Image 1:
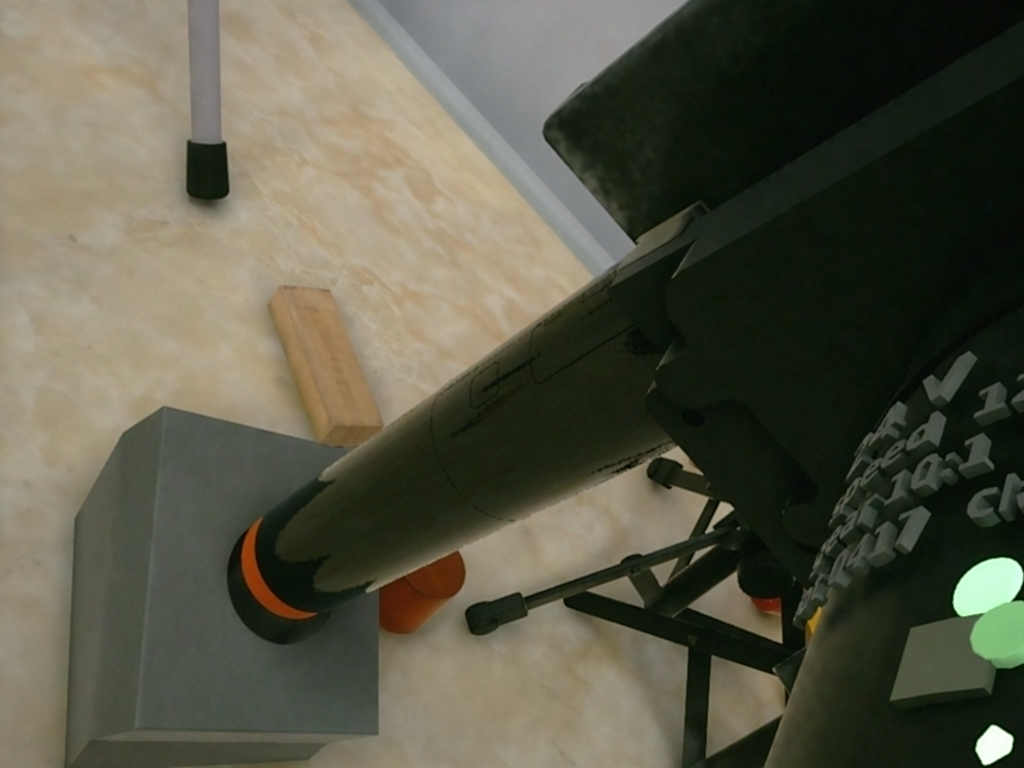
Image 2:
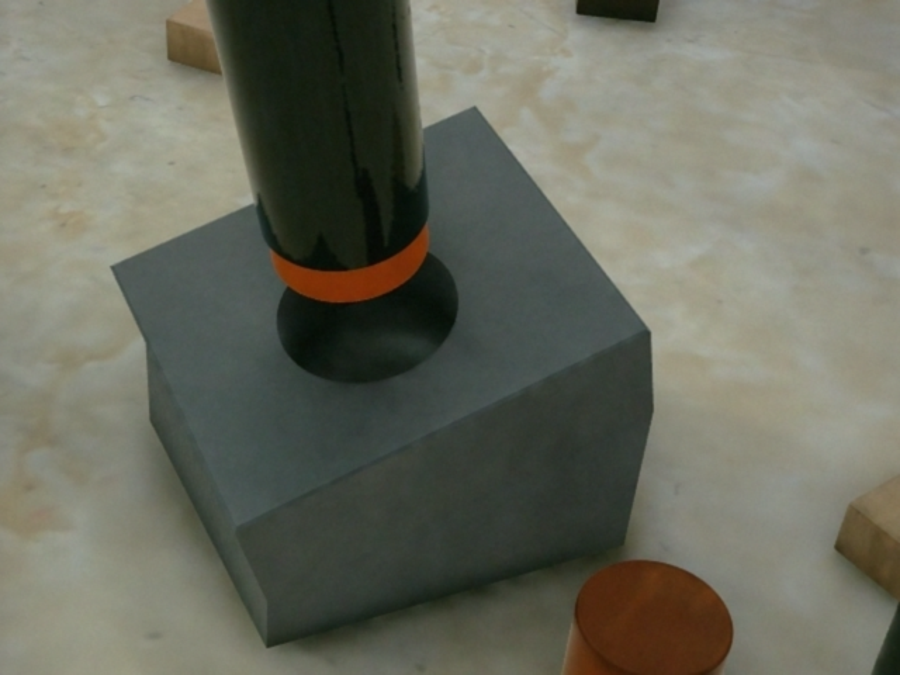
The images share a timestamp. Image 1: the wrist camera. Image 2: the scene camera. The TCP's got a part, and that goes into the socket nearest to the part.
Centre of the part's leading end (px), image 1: [290, 564]
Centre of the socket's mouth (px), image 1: [284, 579]
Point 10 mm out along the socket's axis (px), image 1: [303, 573]
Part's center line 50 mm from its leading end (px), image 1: [390, 506]
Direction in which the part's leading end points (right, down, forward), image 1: [-0.64, 0.41, 0.65]
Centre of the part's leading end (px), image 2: [350, 249]
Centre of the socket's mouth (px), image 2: [366, 308]
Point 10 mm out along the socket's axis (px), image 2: [358, 276]
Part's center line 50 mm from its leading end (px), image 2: [316, 40]
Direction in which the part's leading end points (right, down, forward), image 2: [0.07, 0.68, 0.73]
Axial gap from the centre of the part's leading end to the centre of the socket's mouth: 12 mm
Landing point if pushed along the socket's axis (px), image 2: [361, 288]
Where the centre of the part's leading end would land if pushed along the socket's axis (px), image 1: [267, 573]
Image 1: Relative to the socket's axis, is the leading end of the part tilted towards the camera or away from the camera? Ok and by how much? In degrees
Away, 1 degree
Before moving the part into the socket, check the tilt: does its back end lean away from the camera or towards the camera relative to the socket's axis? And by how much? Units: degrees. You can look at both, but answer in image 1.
Towards, 1 degree
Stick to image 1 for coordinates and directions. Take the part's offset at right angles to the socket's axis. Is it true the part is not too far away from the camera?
Yes
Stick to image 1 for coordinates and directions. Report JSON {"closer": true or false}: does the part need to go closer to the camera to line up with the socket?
{"closer": false}
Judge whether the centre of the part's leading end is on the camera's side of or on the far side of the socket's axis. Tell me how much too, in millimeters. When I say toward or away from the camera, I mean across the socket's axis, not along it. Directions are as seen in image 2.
Far side, 6 mm
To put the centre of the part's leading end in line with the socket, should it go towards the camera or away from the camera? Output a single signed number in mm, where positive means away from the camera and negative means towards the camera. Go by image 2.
-6
